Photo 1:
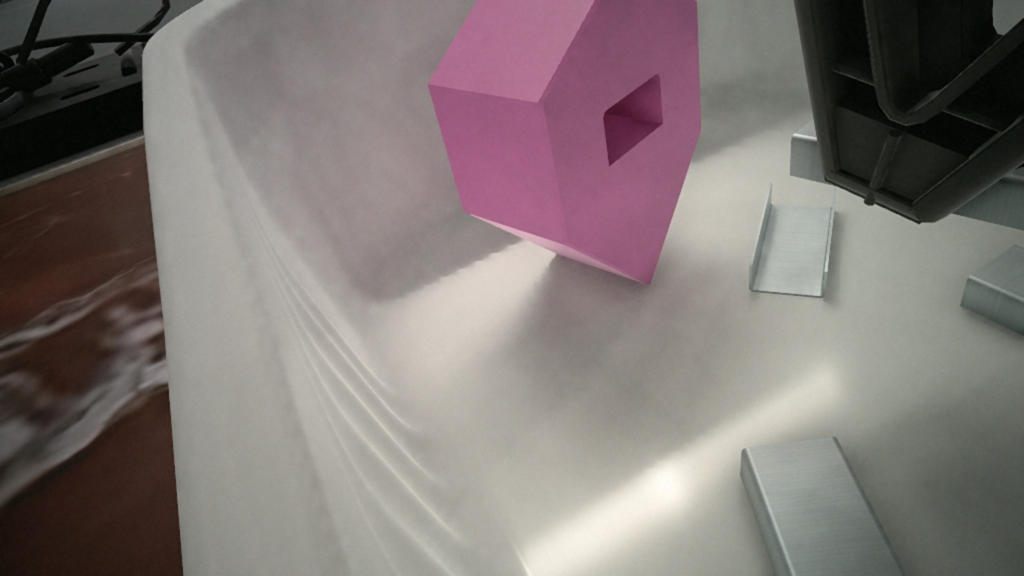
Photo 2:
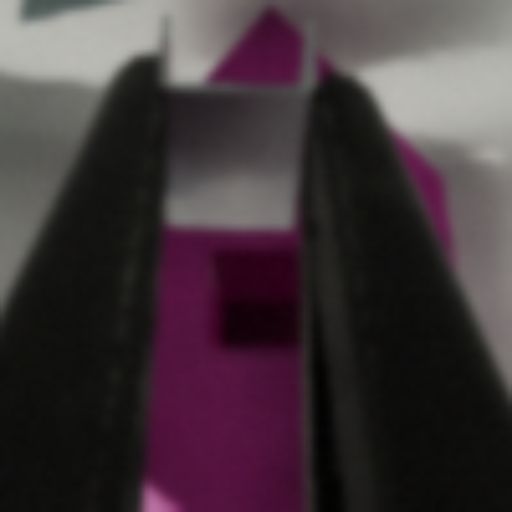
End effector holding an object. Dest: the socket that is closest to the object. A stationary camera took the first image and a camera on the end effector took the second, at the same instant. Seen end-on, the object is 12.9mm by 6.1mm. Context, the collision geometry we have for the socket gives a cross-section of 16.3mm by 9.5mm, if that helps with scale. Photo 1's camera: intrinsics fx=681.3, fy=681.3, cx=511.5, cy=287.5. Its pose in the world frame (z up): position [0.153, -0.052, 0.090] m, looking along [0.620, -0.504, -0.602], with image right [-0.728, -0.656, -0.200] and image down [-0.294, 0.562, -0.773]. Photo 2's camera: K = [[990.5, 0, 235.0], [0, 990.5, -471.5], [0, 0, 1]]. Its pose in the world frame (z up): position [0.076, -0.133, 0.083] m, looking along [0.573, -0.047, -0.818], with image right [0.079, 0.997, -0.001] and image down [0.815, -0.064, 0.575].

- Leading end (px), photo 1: (815, 136)
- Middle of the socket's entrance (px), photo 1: (634, 118)
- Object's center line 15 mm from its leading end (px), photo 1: (927, 157)
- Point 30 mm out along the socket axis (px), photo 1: (815, 148)
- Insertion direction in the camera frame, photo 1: [-0.73, -0.29, 0.62]
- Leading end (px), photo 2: (231, 193)
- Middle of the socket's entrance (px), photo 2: (277, 296)
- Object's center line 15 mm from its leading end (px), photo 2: (234, 126)
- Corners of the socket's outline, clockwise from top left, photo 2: (209, 250), (343, 247), (350, 345), (207, 347)
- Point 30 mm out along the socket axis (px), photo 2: (261, 184)
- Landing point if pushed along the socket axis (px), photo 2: (251, 298)
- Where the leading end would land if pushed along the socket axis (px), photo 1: (644, 109)

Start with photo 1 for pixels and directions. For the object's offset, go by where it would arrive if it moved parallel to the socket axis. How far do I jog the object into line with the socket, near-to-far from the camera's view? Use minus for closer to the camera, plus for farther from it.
-2.6 mm

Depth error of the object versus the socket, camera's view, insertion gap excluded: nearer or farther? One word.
farther

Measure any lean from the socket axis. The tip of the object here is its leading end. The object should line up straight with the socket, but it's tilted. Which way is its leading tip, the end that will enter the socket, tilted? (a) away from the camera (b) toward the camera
a

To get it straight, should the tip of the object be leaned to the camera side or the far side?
Lean it 5° to the camera side.

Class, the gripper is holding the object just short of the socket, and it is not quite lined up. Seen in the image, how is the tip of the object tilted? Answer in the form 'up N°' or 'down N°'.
up 2°

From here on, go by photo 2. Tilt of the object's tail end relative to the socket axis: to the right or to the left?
Right

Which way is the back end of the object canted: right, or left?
It's canted right.

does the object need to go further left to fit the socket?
no
